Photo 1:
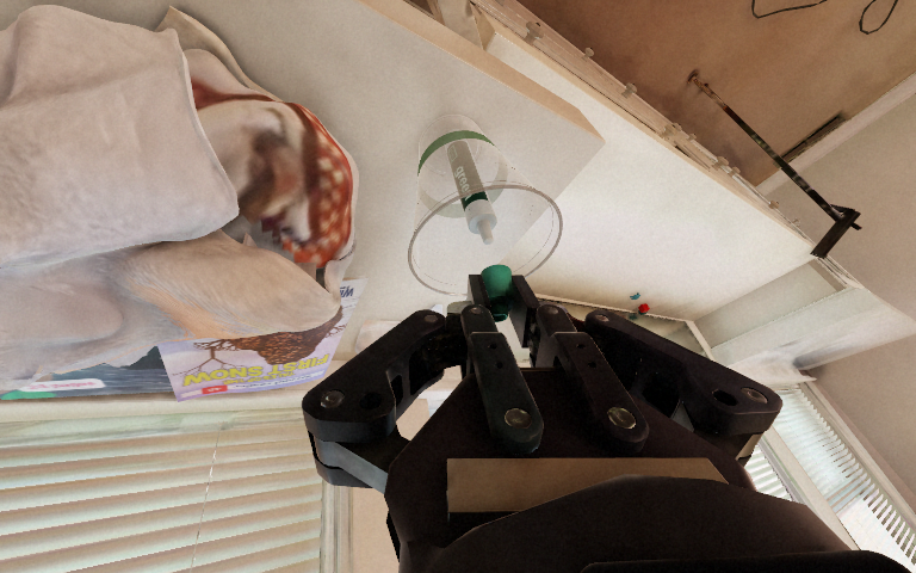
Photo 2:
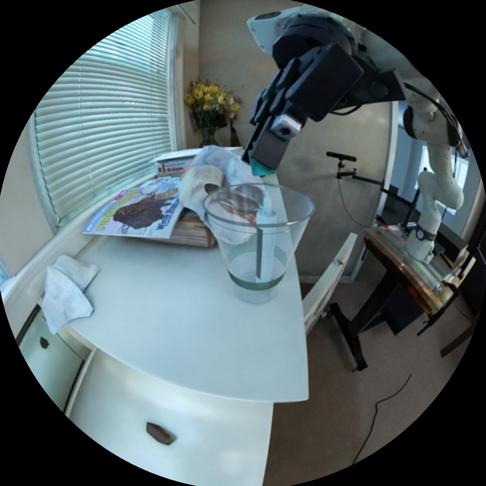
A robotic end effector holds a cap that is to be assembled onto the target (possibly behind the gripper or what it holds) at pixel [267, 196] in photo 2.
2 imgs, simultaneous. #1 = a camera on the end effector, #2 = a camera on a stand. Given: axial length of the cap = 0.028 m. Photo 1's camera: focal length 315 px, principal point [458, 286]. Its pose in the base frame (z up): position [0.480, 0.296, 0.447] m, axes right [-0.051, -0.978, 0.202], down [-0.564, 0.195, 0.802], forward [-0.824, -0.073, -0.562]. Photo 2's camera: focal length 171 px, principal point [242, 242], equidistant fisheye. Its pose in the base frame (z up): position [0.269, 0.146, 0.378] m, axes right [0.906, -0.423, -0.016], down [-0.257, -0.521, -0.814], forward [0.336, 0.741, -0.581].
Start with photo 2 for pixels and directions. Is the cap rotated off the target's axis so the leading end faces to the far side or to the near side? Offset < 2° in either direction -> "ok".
near side
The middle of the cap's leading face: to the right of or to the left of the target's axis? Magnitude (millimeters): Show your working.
Leading end at [264, 174], target at [267, 196]
Gap along the axis ≈ 19.1 mm
Pushed straight on, it lands at [263, 196]
Its miss has a component of 4.4 px left
Scale that way ≈ 1.19 px/mm
Offset = 4.4 / 1.19 = 3.7 mm
So: left, 3.7 mm
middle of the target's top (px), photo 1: [489, 243]
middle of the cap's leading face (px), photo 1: [495, 273]
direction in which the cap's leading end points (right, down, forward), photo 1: [0.02, -0.85, 0.53]
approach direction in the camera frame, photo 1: [-0.20, -0.80, 0.56]
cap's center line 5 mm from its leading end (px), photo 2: [263, 168]
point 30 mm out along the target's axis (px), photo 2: [269, 161]
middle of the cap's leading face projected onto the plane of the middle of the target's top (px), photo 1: [486, 247]
